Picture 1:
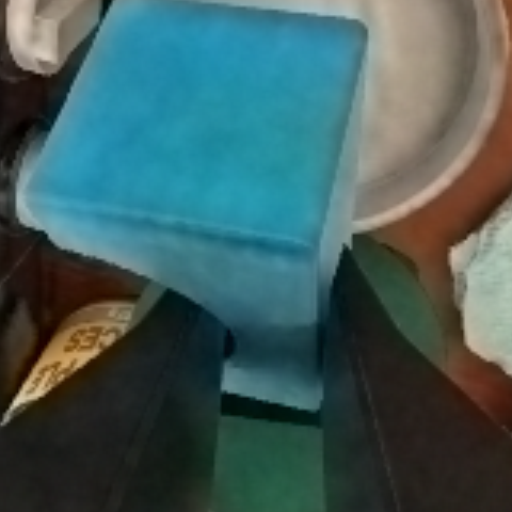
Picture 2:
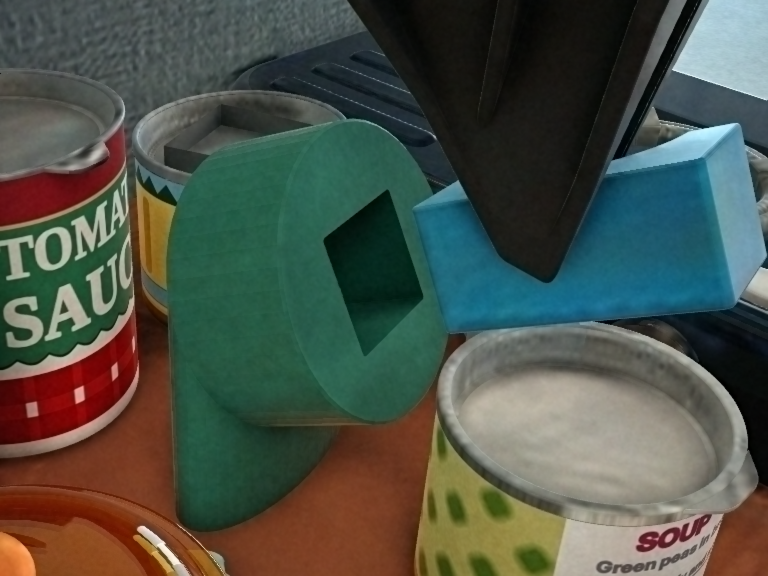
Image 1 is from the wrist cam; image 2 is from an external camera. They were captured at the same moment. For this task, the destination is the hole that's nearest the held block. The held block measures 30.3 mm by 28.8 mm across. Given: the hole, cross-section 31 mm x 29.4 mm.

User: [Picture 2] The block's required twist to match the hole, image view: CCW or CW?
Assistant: CCW
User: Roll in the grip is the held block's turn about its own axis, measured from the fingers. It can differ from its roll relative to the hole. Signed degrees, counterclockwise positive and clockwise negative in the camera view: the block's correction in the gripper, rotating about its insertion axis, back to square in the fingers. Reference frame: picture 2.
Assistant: 11°
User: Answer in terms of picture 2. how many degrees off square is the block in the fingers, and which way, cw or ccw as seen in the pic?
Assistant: 11° cw
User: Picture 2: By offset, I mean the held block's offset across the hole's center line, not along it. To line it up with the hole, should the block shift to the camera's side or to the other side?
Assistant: the camera's side
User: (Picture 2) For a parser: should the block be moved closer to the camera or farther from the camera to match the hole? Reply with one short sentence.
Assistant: It should be moved closer to the camera.
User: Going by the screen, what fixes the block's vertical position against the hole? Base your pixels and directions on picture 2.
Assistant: Bring it lower
